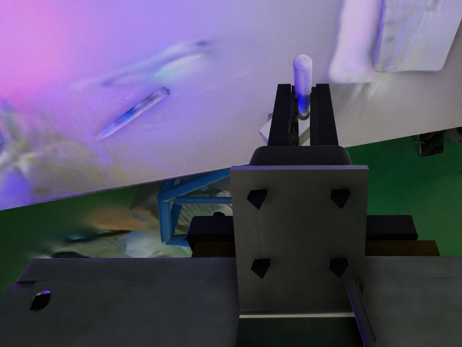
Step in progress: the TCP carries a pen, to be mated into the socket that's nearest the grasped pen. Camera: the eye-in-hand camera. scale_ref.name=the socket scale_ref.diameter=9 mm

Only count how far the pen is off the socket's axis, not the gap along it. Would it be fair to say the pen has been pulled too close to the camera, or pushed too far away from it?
pulled
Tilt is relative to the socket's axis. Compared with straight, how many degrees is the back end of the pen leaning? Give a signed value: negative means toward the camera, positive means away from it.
+4°
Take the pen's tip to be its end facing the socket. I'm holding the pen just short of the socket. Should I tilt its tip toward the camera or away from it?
Away from the camera.
